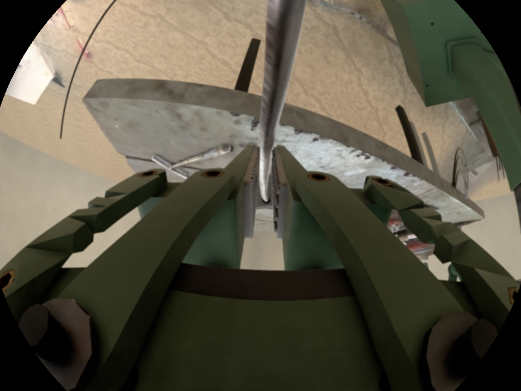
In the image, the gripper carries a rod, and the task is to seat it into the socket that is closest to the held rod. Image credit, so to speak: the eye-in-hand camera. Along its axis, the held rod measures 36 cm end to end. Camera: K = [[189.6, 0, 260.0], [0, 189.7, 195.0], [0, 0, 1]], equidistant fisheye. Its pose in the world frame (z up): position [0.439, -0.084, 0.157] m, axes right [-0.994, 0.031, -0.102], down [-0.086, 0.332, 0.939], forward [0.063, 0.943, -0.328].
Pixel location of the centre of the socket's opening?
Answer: (266, 199)
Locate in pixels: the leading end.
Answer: (266, 199)
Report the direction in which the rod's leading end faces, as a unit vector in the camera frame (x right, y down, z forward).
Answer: [0.02, 0.16, 0.99]
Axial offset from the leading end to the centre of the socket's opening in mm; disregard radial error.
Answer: Can't tell exactly at this size: roughly 0 to 25 mm. A closer look would settle it.
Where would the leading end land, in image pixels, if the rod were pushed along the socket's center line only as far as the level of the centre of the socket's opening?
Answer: (266, 199)
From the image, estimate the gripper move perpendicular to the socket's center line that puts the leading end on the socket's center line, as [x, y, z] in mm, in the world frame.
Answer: [-0.7, 0.0, 0.8]
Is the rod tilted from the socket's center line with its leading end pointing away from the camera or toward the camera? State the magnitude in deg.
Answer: away, 10.1°
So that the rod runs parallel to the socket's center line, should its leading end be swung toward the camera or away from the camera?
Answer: toward
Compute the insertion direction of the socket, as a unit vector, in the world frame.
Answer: [0.00, 1.00, 0.00]
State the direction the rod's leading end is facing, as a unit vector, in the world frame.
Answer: [0.03, 0.98, -0.17]
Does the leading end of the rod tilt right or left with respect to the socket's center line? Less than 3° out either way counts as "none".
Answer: none
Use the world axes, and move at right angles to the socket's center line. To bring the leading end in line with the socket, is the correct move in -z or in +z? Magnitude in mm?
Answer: +z, 0.8 mm
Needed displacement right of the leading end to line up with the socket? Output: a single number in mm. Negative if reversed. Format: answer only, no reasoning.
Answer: 0.6
